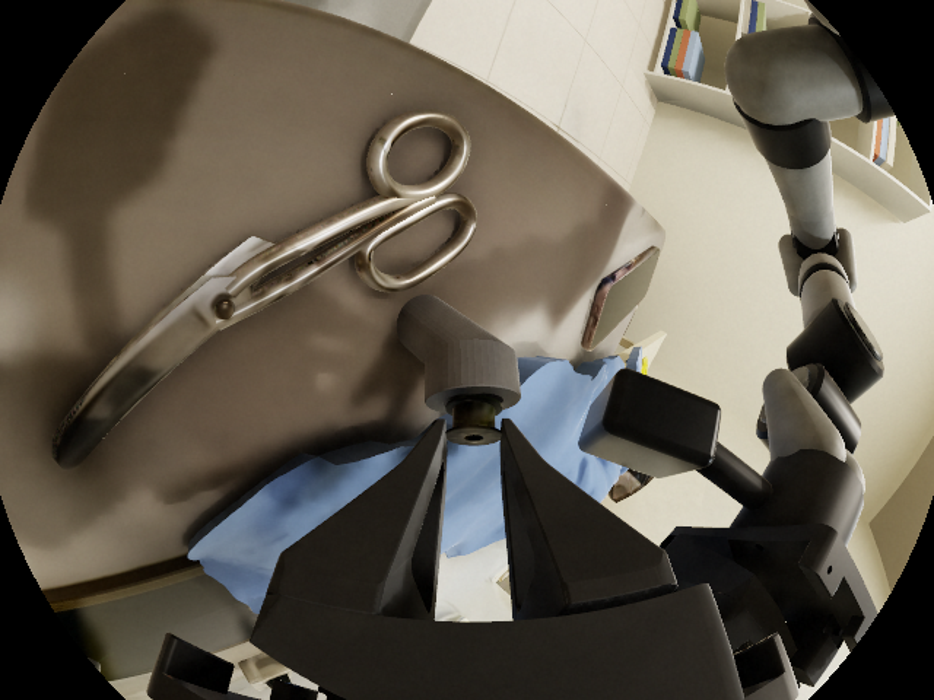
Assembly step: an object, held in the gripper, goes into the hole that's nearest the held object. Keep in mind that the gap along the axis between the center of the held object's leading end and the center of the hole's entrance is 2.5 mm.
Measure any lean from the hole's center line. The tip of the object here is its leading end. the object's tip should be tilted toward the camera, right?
yes

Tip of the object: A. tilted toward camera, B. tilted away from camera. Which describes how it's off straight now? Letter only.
B

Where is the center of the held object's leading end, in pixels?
[474, 407]

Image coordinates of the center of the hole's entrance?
[473, 402]

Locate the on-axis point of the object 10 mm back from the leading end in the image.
[473, 433]

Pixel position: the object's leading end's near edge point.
[473, 394]

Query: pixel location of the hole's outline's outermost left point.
[443, 404]

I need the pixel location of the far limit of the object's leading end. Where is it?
[474, 417]

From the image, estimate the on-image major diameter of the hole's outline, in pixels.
60

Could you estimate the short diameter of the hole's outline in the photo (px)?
18

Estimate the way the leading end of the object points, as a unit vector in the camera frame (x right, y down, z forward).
[0.01, -0.84, 0.55]

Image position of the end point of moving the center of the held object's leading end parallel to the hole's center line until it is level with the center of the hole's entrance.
[473, 400]

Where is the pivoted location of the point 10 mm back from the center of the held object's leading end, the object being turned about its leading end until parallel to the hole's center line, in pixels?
[475, 434]

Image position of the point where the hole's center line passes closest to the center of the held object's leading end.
[473, 409]
